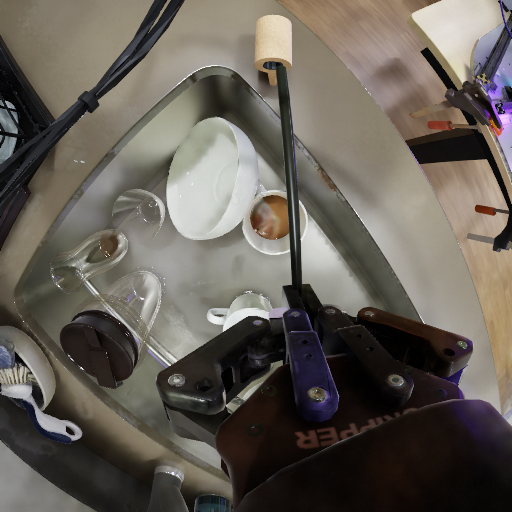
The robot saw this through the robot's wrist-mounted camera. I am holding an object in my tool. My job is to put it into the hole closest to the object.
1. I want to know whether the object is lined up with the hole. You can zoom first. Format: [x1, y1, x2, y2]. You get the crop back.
[230, 10, 330, 110]
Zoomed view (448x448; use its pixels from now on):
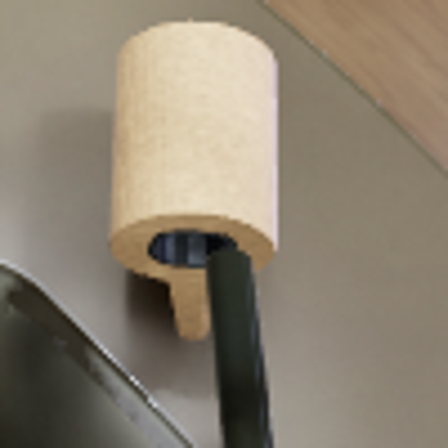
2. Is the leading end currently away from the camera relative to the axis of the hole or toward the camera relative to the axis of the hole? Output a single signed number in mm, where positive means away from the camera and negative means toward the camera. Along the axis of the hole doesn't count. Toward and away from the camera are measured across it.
-9.8
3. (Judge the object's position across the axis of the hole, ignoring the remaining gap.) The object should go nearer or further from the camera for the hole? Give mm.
Further, 9.8 mm.
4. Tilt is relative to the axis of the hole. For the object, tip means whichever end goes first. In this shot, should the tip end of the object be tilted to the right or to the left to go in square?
It should be tilted to the right.
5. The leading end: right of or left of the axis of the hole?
right
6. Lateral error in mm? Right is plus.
5.9 mm
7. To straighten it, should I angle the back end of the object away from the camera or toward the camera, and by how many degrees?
Away from the camera, 13 degrees
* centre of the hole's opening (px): [192, 249]
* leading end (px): [227, 259]
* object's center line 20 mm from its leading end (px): [238, 351]
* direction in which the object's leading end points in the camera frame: [-0.04, -1.00, 0.00]
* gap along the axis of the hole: 7.0 mm
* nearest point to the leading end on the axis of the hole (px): [192, 283]
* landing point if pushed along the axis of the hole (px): [228, 225]
